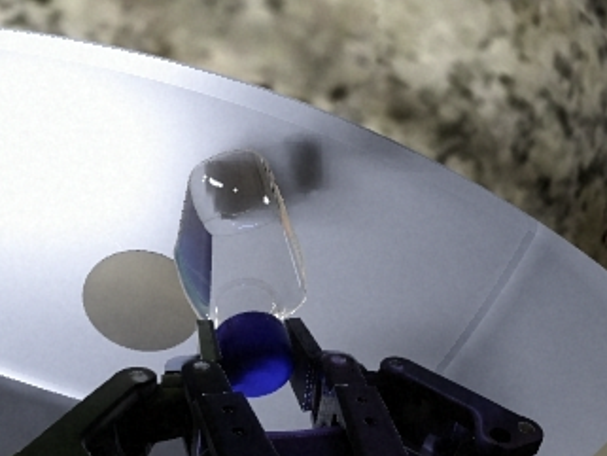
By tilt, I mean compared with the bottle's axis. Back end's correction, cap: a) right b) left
b
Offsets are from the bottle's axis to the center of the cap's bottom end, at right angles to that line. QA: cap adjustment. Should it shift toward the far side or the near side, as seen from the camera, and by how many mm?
Near side, 1.6 mm
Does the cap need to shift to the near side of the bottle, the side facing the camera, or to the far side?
near
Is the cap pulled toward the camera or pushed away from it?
pushed
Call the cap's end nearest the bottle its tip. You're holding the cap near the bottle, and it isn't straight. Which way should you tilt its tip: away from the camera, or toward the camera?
away
